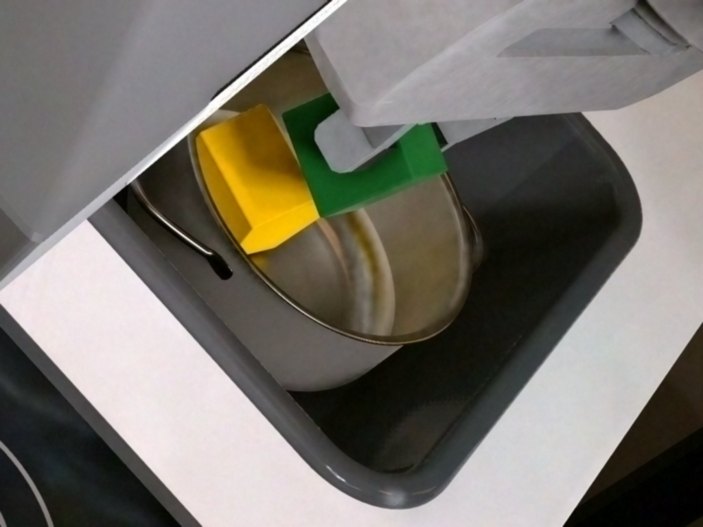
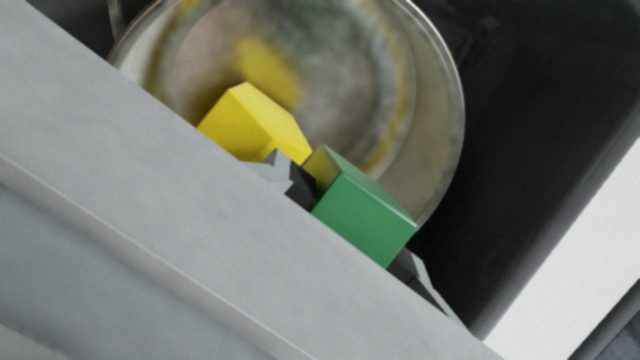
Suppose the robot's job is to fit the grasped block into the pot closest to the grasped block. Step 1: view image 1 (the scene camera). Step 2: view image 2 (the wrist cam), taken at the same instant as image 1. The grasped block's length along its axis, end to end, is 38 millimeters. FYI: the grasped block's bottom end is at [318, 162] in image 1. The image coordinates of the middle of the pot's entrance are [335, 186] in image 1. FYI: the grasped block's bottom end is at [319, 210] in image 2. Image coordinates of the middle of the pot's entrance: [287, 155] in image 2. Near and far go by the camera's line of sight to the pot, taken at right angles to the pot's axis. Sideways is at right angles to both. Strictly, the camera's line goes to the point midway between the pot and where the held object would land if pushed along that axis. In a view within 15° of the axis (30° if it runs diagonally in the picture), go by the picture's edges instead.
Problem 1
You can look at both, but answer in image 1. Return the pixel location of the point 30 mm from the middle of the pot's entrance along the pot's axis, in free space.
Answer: [390, 140]

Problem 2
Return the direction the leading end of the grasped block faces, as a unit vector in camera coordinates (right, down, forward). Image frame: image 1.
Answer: [-0.81, 0.33, 0.49]

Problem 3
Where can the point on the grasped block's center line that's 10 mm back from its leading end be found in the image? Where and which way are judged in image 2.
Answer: [323, 220]

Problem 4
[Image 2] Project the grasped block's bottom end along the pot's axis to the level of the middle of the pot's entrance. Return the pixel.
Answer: [314, 190]

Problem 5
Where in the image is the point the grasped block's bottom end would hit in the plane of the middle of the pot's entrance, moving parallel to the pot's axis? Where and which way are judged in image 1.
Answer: [297, 181]

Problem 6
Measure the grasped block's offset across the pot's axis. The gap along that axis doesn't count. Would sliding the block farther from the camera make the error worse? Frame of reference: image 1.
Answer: No

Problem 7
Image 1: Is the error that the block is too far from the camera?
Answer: No

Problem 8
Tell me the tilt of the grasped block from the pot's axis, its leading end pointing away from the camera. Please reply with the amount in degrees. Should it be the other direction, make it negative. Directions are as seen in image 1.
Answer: -7.4

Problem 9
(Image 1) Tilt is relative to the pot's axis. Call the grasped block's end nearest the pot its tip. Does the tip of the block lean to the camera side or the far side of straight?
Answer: It leans to the camera side, by 7.4°.

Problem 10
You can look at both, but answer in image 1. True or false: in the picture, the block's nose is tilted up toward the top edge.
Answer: True

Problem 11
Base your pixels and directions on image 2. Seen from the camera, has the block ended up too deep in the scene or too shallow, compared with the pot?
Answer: Too deep
